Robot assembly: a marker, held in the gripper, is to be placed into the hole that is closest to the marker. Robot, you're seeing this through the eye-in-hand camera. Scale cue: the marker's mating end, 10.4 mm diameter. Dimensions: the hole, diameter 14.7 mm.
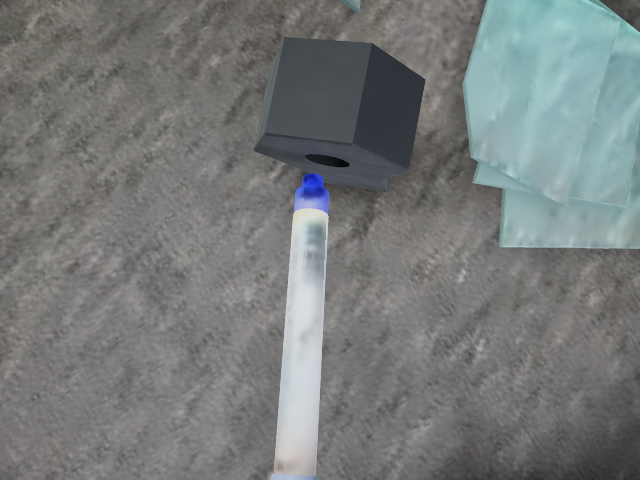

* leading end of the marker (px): (313, 178)
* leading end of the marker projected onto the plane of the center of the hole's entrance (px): (317, 157)
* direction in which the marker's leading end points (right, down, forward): [0.05, -0.92, 0.38]
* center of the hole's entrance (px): (327, 160)
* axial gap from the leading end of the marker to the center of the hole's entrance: 6.9 mm
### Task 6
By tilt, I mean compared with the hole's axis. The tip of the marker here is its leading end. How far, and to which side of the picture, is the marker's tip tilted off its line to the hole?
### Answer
7° to the left
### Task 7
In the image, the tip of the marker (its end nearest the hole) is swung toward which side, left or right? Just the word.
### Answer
left
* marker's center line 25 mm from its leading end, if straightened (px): (297, 255)
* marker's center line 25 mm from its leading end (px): (308, 251)
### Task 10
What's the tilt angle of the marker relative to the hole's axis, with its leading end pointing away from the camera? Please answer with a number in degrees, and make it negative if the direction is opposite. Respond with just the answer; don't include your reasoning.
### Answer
19
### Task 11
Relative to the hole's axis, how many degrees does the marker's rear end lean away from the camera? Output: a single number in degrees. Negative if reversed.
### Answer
-19
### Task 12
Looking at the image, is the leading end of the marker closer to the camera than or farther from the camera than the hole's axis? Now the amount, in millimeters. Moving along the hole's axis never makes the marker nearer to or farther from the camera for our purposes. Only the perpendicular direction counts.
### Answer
1.8 mm closer
